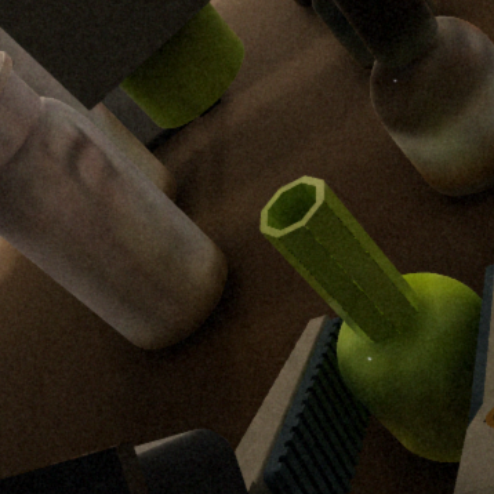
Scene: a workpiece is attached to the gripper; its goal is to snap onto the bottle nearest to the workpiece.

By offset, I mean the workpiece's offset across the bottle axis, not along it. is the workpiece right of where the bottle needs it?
yes
